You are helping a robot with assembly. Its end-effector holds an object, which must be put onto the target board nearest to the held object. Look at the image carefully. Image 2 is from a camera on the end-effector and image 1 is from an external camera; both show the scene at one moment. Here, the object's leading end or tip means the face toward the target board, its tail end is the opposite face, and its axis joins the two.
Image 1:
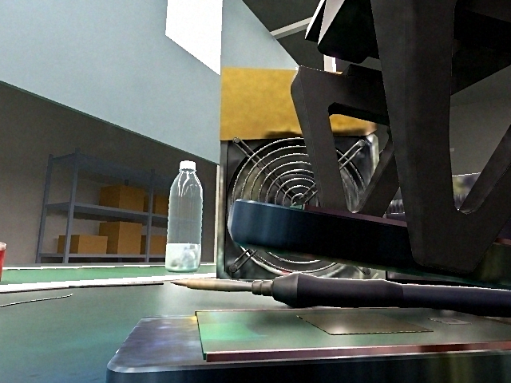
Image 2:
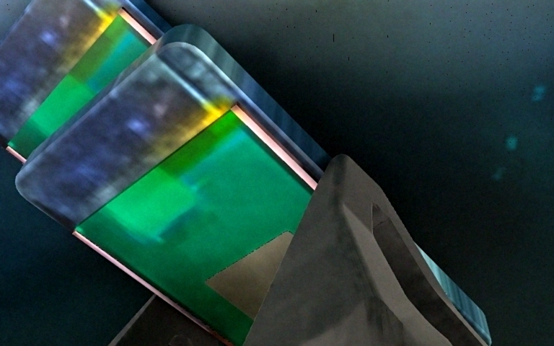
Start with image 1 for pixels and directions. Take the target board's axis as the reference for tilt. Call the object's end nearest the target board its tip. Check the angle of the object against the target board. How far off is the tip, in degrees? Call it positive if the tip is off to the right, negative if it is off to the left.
-10°
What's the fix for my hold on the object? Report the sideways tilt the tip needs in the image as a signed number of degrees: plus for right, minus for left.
10°
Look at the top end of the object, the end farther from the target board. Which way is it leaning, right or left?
Right
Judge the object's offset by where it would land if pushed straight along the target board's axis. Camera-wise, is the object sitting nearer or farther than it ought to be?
farther
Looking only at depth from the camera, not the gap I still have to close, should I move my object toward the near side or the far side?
Toward the near side.
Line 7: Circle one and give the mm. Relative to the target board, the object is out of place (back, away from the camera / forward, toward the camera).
Back, away from the camera, 22.8 mm
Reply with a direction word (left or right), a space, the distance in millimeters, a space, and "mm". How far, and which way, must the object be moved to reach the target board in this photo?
left 12.0 mm
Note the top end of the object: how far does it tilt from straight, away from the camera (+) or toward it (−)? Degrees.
-3°
